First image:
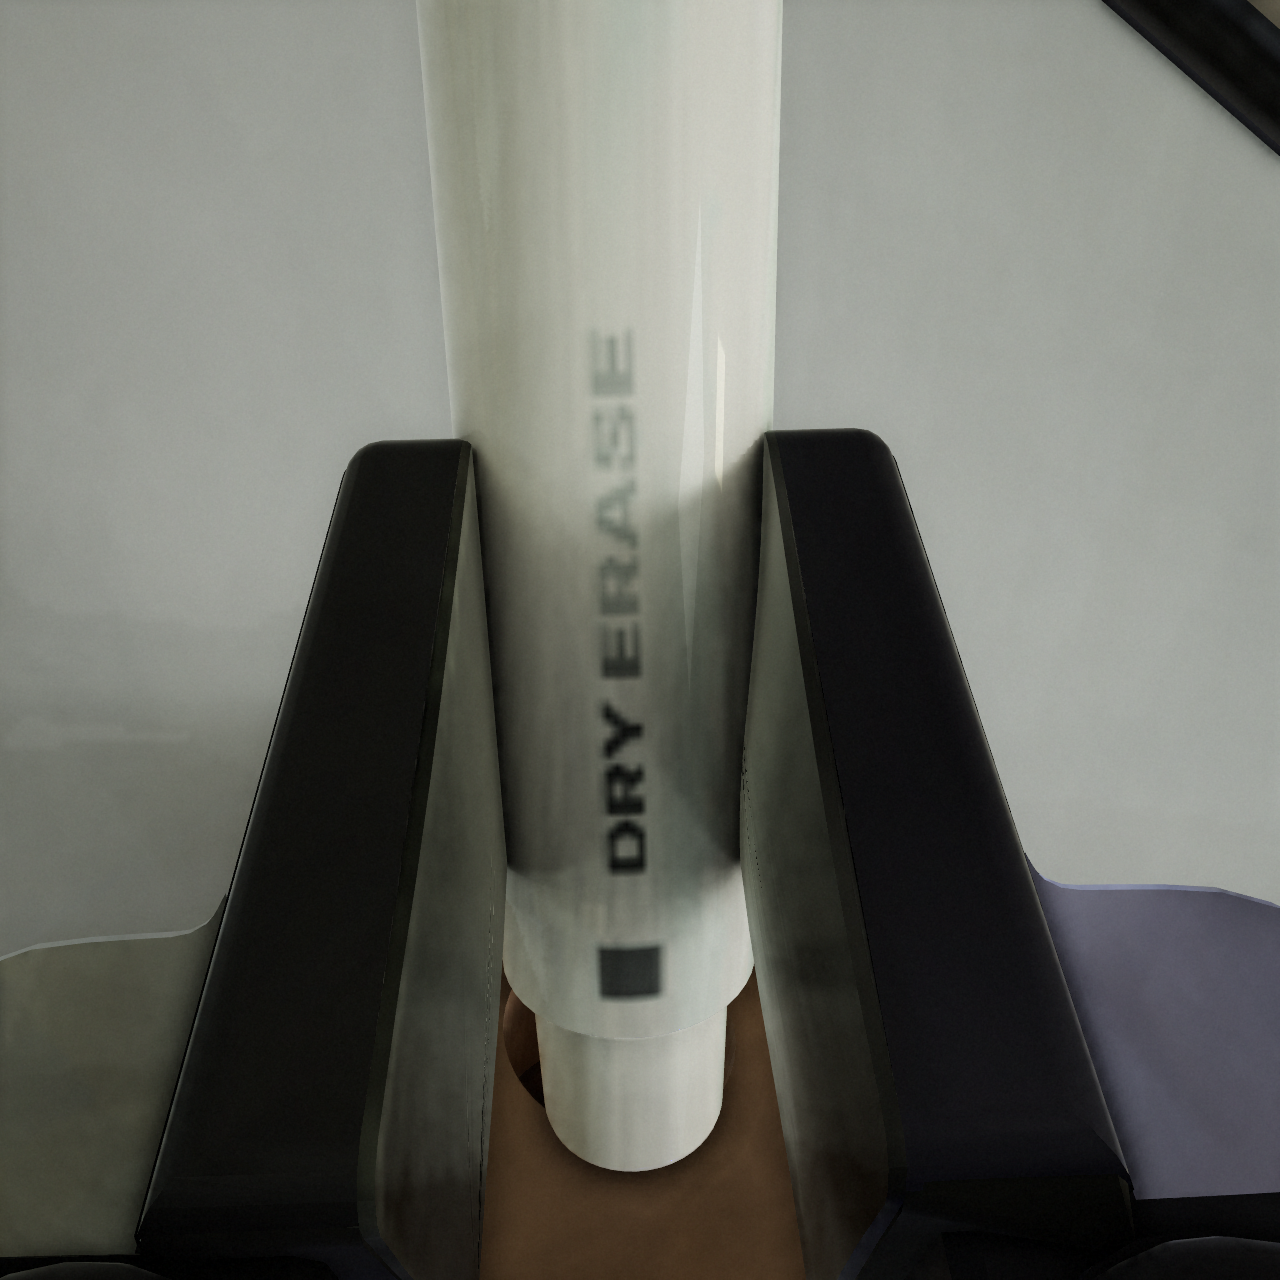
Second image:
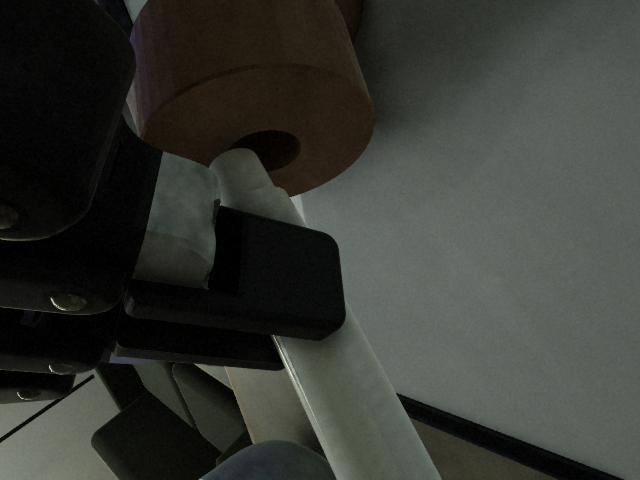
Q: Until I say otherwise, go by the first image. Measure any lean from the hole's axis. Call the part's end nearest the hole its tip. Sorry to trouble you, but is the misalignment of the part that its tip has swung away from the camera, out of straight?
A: No
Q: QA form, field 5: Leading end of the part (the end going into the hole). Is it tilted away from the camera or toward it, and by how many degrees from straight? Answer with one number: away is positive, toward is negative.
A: -9.4°
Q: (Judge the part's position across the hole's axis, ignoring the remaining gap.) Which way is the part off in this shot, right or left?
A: It's off to the right.
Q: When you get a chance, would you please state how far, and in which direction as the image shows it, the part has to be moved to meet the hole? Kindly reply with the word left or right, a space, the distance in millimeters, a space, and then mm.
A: left 2.3 mm
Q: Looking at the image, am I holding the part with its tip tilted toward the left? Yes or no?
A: No
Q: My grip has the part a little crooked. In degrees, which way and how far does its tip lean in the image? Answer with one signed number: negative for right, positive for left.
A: -10.4°
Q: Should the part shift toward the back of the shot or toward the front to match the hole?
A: Toward the back
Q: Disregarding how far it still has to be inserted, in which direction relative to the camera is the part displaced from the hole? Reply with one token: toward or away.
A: toward
